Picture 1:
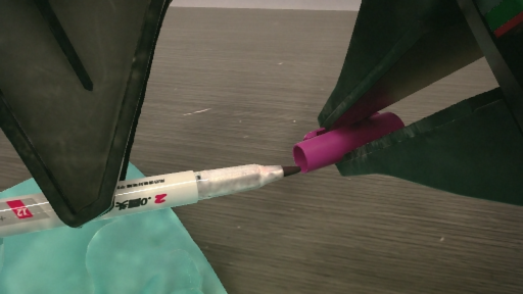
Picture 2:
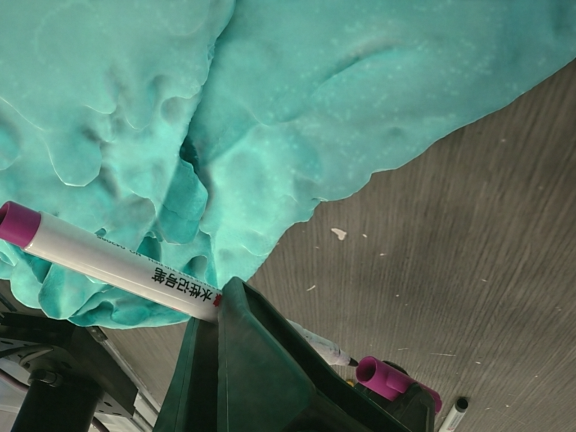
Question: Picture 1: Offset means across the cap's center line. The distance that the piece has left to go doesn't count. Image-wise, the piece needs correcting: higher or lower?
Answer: Higher
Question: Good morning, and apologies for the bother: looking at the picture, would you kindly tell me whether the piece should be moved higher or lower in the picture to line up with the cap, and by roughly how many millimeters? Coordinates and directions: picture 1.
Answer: Higher, by 3.3 mm
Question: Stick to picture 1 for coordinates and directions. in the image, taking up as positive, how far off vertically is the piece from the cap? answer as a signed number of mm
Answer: -3.3 mm
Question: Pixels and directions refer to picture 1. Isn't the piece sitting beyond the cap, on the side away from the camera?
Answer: No
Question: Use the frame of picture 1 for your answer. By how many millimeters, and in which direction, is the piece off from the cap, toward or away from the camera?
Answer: 1.4 mm toward the camera
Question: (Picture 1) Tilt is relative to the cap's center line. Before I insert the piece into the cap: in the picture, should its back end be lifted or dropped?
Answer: Dropped
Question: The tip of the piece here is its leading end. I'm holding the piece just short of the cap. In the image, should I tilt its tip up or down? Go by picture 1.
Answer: Up
